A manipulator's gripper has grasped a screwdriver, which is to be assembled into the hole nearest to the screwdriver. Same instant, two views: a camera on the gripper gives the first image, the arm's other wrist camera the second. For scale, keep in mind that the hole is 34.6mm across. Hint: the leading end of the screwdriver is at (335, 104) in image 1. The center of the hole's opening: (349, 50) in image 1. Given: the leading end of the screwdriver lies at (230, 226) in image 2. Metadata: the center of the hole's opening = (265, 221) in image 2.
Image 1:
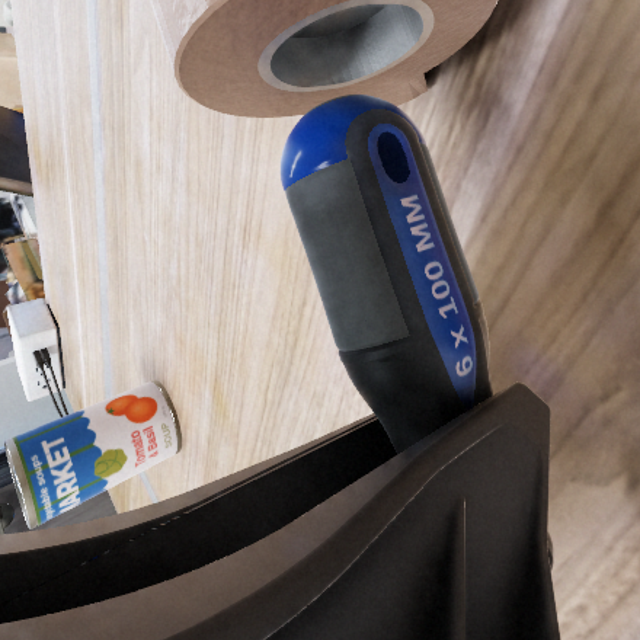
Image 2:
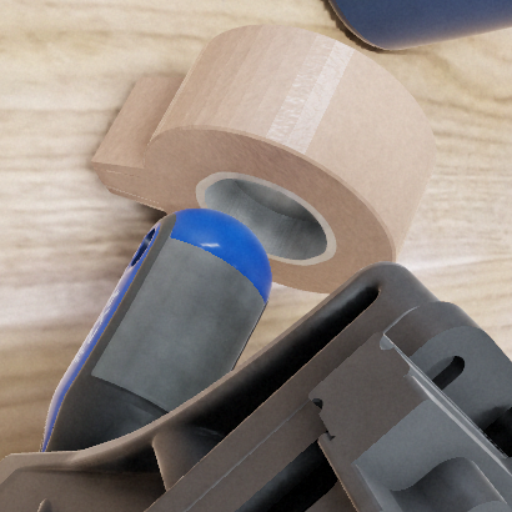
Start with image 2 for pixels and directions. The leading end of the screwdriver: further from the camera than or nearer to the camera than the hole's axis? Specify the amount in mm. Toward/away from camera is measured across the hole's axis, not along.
6 mm nearer
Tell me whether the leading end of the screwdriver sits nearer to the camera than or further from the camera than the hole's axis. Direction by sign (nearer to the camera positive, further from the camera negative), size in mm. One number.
+6
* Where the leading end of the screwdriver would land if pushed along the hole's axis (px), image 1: (323, 71)
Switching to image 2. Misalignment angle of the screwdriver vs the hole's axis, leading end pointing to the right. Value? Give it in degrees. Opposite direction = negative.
+2
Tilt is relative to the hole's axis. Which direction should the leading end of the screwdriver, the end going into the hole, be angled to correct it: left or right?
left
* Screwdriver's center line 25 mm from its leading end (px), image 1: (370, 207)
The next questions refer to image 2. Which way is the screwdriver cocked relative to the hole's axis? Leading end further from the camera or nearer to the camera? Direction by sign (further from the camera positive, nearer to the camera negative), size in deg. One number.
0
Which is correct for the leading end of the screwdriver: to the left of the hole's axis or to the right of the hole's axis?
Left
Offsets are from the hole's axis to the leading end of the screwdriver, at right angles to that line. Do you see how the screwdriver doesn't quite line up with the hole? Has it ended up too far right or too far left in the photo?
It's ended up too far left.
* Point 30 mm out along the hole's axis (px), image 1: (395, 177)
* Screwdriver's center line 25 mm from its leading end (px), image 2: (185, 309)
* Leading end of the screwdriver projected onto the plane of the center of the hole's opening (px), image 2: (243, 199)
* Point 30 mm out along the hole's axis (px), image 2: (218, 319)
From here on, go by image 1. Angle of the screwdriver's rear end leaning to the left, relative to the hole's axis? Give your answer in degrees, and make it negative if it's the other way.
+1
